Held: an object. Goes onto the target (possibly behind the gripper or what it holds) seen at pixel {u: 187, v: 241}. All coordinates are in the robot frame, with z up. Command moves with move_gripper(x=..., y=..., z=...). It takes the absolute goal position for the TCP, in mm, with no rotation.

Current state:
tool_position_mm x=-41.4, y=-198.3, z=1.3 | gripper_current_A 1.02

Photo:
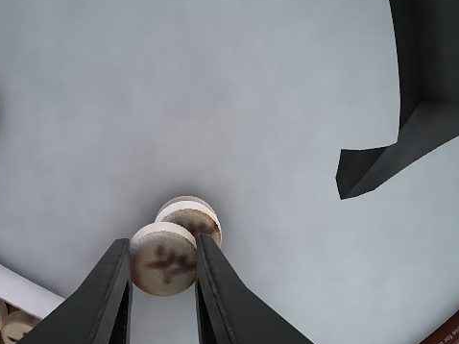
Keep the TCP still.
move_gripper(x=-41.4, y=-198.3, z=1.3)

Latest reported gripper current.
1.02 A

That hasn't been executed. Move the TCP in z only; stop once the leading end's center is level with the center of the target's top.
move_gripper(x=-41.4, y=-198.3, z=-0.4)
